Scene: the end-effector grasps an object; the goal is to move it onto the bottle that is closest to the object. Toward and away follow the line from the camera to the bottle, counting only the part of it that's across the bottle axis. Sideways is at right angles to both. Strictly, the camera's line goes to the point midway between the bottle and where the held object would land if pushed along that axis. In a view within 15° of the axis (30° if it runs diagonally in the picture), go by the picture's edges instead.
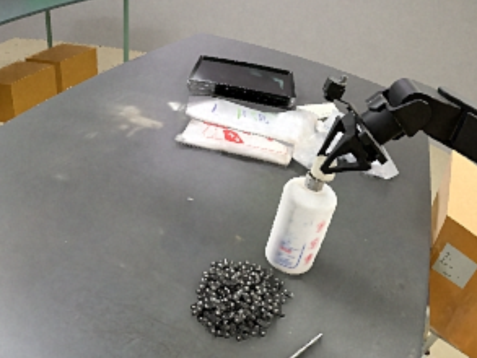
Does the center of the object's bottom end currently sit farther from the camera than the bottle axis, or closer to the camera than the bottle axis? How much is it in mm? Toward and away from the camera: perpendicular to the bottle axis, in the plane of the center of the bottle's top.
Can't tell exactly from this view: probably between 3.0 mm closer and 21.0 mm farther. A closer look or another angle would help.
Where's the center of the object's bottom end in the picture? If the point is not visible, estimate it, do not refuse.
(322, 174)
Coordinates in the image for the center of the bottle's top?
(316, 175)
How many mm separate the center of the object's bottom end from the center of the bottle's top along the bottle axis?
Can't tell exactly from this far: about 0 to 36 mm. A closer look would settle it.
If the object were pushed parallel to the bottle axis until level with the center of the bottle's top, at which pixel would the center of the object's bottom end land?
(321, 176)
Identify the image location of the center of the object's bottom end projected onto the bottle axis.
(317, 173)
